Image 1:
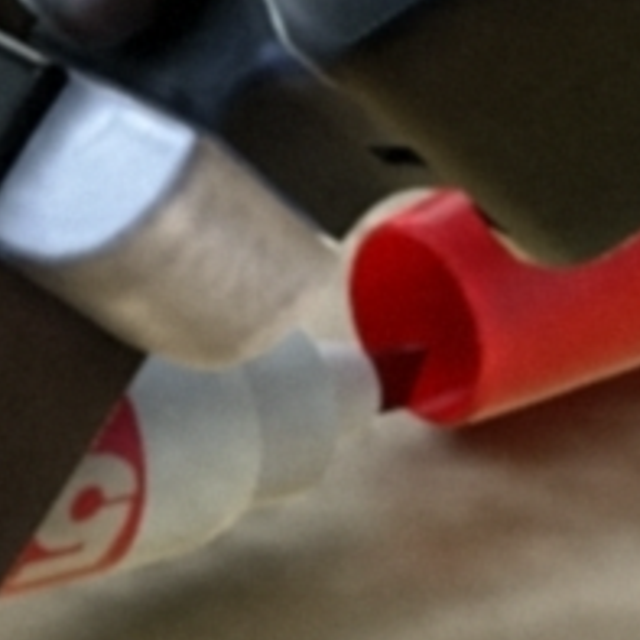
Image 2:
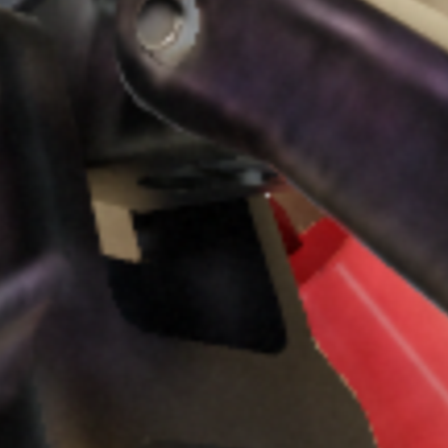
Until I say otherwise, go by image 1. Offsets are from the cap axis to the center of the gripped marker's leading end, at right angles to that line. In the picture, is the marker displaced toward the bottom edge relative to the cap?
Yes

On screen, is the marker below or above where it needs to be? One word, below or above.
below

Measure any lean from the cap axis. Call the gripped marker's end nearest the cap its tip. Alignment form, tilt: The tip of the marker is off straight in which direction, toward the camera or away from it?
The tip is off straight by 4.4° away from the camera.

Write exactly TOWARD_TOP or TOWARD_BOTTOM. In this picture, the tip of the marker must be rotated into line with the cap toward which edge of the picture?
TOWARD_TOP
